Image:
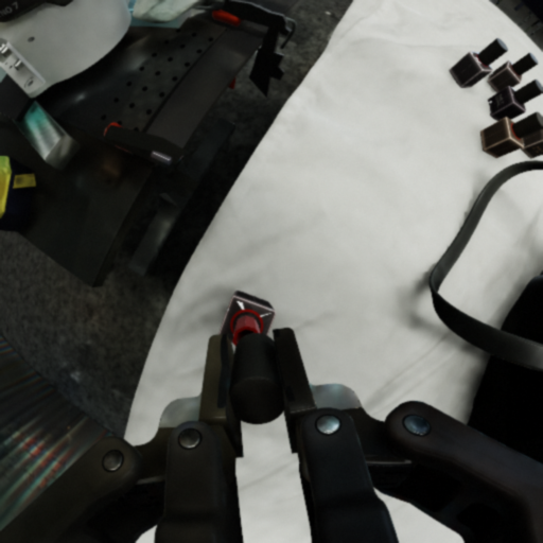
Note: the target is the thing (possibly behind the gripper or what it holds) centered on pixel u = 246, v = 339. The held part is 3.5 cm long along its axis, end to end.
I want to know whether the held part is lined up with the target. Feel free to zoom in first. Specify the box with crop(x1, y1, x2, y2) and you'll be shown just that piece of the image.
crop(190, 290, 320, 420)
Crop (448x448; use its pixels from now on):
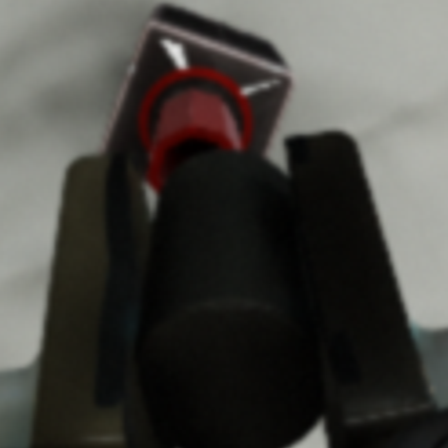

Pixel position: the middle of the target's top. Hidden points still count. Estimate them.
[195, 173]

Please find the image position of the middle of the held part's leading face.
[228, 216]

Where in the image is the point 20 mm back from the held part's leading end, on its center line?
[229, 301]

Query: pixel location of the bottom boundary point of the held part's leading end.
[229, 280]

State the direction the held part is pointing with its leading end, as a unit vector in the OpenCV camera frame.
[-0.06, -0.14, 0.99]

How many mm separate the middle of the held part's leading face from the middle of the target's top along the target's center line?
Can't tell exactly from nearly end-on: probably 6 to 19 mm. A look from the side would help.

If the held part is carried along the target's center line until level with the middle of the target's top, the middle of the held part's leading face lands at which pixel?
[223, 185]

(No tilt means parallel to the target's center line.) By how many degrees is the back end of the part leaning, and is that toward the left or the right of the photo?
2.5°, toward the left.

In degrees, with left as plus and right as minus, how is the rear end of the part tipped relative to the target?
+2.5°

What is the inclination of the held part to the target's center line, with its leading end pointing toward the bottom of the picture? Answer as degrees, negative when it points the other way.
-7.4

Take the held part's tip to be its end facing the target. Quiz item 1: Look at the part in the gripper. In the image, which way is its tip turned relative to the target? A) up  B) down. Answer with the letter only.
A

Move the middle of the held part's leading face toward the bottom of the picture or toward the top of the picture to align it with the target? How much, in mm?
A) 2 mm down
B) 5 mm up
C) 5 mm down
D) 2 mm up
D

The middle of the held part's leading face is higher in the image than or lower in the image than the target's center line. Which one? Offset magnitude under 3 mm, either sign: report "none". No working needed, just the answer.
none
